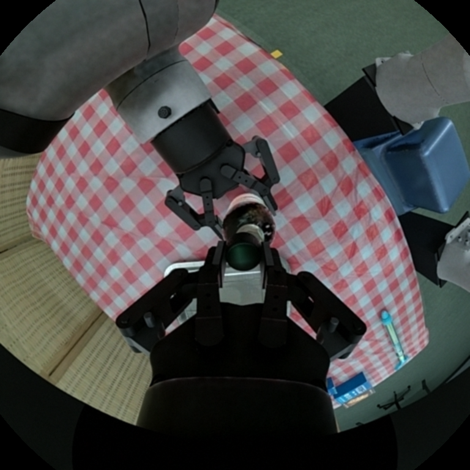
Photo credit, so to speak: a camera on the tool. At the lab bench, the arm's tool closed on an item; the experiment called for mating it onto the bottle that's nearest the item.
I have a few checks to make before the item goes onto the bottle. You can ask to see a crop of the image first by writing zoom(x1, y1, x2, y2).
zoom(210, 210, 310, 310)
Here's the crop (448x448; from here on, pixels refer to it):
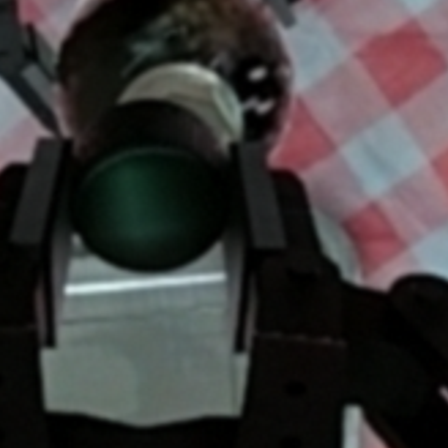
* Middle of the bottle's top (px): (180, 149)
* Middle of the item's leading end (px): (150, 165)
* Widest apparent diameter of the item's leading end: 151 px
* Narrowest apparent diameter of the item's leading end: 129 px
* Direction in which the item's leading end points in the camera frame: [0.05, -0.46, 0.89]
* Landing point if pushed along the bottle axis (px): (150, 148)
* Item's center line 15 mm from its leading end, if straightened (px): (150, 193)

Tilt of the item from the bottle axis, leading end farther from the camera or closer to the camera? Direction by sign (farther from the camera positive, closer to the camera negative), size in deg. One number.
-11

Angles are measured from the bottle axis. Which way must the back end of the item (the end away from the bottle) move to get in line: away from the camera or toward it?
Toward it

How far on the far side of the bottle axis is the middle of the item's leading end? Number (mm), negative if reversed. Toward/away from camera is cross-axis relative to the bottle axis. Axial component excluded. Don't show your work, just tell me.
-1

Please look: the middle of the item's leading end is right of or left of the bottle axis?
Left

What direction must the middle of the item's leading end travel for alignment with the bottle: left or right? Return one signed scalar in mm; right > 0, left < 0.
6
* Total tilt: 11°
